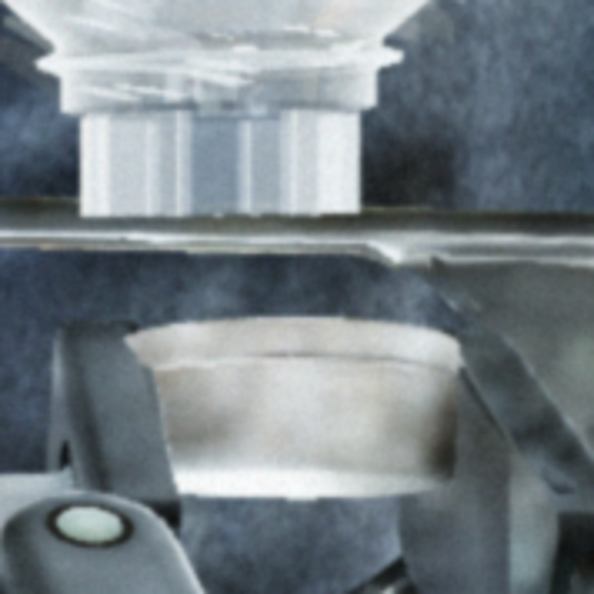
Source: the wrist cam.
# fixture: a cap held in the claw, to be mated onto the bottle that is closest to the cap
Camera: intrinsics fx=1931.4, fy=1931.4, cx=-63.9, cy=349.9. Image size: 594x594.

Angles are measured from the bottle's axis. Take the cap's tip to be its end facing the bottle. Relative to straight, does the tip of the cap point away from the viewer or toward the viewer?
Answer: away
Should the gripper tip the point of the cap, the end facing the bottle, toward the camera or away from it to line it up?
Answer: Toward the camera
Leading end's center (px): [285, 345]
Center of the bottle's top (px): [216, 214]
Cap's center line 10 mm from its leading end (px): [285, 462]
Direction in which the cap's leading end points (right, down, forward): [0.02, -0.99, 0.15]
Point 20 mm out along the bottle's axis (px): [216, 454]
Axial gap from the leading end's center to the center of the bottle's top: 1.11 cm
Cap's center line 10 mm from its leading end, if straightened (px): [284, 462]
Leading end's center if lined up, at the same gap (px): [216, 348]
